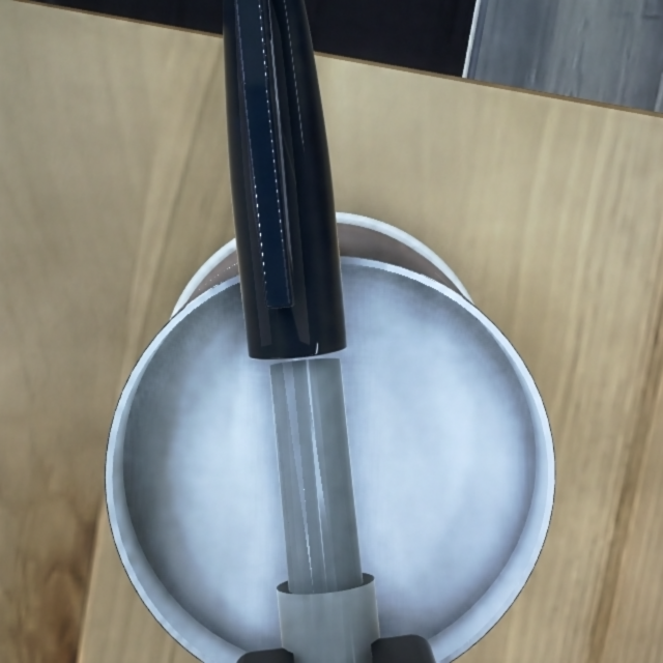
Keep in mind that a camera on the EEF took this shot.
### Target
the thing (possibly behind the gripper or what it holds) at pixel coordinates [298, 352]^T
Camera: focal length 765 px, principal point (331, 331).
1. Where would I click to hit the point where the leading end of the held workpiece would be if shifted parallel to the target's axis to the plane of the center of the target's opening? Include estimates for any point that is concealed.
(303, 352)

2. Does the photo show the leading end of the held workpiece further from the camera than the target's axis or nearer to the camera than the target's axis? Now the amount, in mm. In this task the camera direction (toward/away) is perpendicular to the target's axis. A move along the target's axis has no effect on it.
0.1 mm nearer

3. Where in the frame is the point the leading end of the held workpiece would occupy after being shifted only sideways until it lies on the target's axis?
(299, 363)

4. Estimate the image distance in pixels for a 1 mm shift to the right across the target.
8.0

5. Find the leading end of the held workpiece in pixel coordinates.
(304, 362)

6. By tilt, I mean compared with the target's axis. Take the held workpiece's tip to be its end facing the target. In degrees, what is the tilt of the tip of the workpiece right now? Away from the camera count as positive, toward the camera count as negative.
+11°

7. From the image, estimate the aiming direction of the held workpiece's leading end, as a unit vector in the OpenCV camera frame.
[-0.10, -0.99, 0.12]

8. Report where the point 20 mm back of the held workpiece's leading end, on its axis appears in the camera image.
(320, 526)

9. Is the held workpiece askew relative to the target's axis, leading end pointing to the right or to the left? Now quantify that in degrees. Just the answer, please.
0°

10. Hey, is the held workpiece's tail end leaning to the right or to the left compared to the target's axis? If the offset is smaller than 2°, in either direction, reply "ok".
ok

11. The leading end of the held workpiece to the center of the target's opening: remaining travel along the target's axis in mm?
1.3 mm

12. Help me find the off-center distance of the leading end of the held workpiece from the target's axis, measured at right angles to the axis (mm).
0.7
